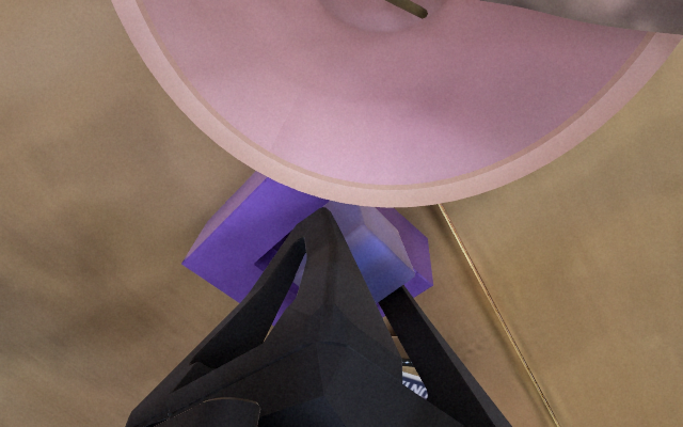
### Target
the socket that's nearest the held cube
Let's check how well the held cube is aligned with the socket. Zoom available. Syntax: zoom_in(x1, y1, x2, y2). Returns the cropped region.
zoom_in(160, 80, 480, 400)
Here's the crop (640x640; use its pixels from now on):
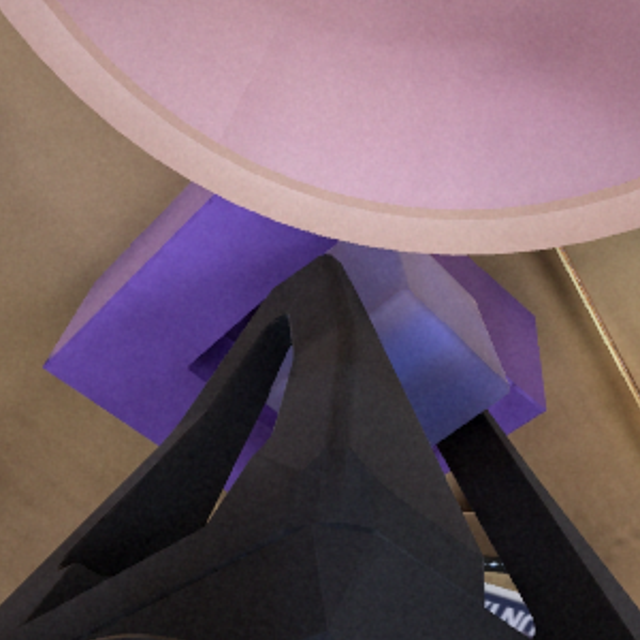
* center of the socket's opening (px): [286, 369]
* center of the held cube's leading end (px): [368, 301]
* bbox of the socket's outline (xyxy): [185, 284, 390, 443]
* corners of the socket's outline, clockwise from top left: [185, 367], [281, 284], [390, 371], [291, 443]
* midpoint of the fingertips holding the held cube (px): [363, 323]
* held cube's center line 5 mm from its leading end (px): [372, 317]
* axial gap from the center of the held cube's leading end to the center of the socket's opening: 5.4 mm
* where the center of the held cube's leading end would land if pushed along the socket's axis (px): [371, 285]
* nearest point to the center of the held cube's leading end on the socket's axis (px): [282, 386]
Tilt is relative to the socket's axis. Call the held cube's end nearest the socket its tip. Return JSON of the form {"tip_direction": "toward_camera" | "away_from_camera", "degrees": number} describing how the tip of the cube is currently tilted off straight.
{"tip_direction": "away_from_camera", "degrees": 4}
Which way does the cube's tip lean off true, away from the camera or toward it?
Away
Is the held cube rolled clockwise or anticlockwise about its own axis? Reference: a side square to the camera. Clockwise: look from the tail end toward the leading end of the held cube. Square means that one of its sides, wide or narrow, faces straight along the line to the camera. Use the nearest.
anticlockwise
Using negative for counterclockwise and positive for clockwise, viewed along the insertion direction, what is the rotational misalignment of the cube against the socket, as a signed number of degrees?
+6°
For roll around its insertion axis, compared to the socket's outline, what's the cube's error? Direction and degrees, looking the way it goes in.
Clockwise 6°
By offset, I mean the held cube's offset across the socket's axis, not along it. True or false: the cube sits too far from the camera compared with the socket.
False
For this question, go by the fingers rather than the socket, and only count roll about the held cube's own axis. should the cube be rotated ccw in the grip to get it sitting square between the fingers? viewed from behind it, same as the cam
yes
